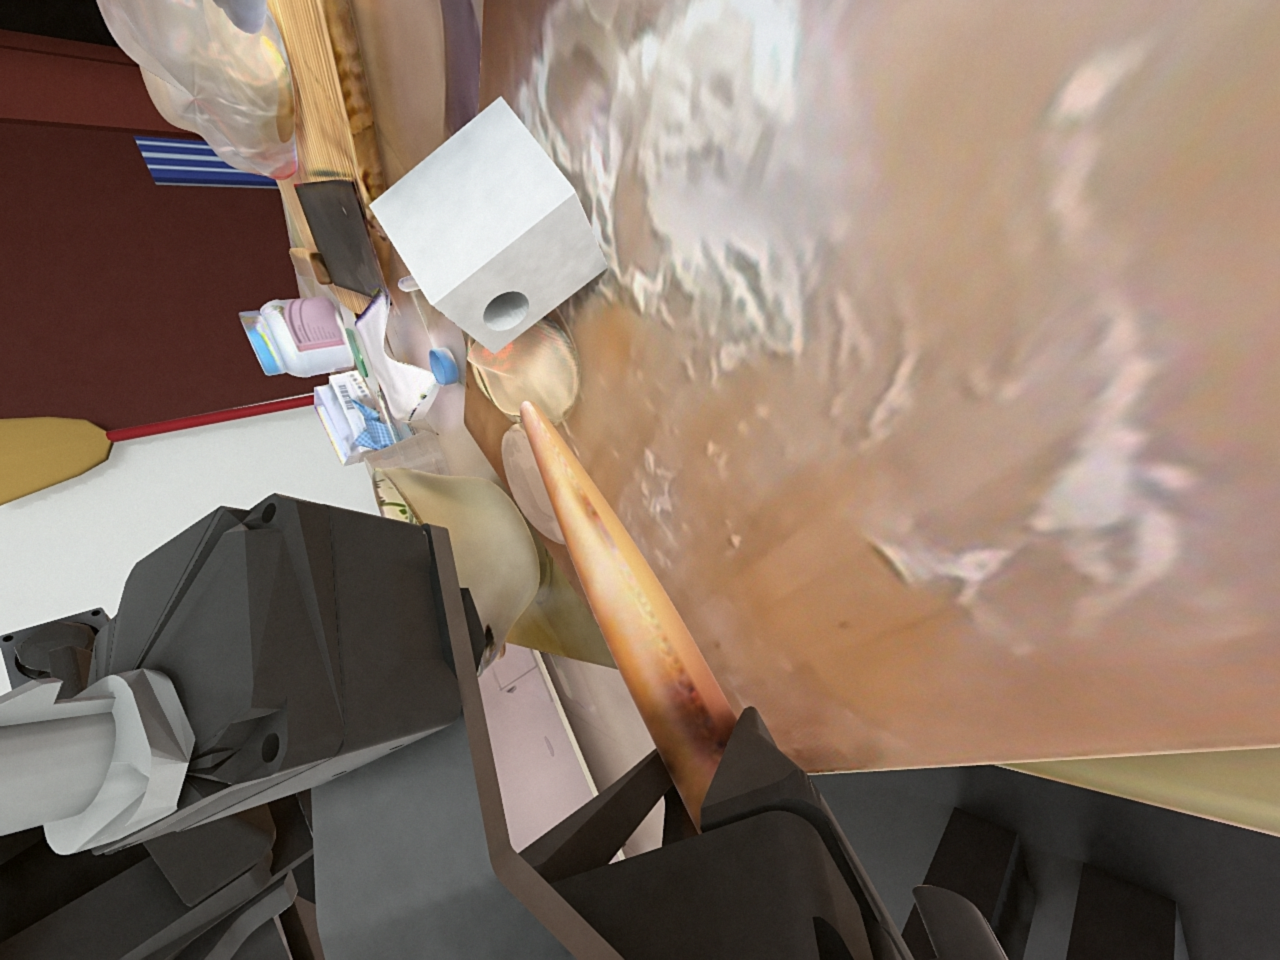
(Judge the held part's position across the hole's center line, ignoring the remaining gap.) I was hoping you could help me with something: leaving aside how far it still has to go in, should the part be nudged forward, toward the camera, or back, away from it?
back

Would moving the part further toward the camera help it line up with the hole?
No

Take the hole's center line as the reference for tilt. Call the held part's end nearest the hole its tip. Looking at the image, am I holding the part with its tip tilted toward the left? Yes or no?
No

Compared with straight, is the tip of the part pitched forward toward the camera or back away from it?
The tip is pitched forward toward the camera.

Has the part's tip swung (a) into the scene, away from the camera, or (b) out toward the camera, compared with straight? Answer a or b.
b

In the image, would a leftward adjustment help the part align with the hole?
No

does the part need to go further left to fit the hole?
no

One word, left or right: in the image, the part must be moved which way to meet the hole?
right
